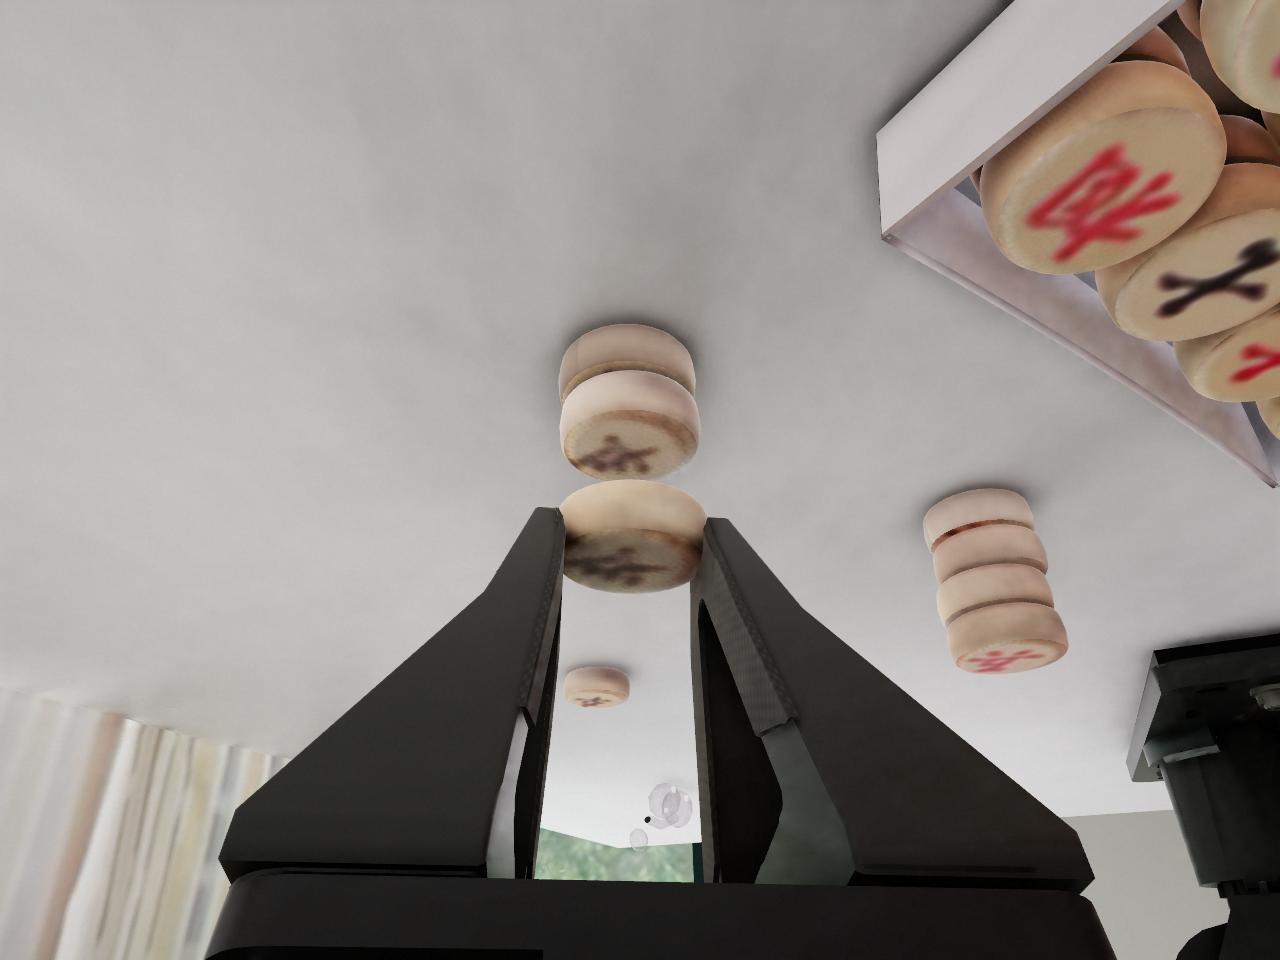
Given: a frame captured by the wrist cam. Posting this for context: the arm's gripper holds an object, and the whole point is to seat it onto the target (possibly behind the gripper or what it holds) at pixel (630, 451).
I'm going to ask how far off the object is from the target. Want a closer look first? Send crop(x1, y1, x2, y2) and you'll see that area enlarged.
crop(510, 400, 790, 680)
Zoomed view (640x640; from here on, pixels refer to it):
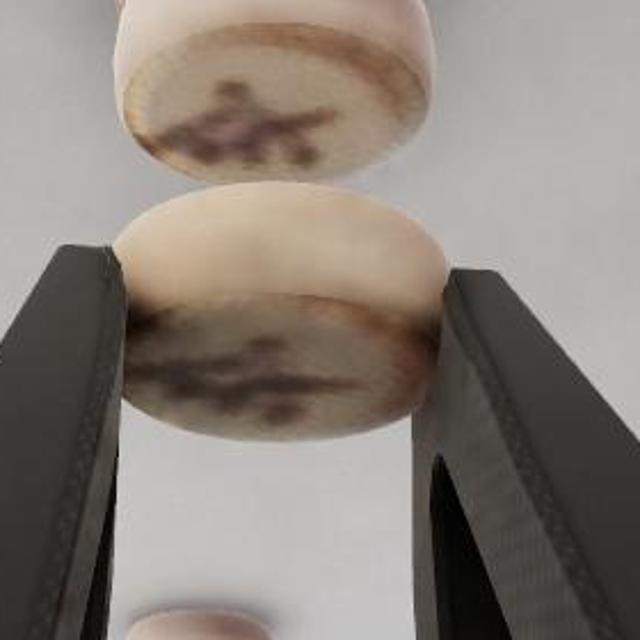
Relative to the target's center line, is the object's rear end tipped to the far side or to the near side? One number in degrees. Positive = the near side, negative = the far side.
0.1
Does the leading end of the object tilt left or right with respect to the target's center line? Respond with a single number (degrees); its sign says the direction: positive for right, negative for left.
1.1
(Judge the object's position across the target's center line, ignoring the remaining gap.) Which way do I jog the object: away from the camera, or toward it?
away
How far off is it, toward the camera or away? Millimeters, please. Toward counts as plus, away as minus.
+3.8 mm
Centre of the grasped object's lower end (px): x=277, y=261
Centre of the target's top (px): x=274, y=118
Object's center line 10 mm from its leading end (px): x=275, y=380
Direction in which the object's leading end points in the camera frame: [0.01, -0.85, 0.52]
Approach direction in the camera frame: [-0.01, -0.85, 0.52]
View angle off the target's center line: 56.6°
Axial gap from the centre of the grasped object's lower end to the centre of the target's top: 15.5 mm
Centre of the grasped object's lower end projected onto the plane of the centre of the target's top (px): x=276, y=92
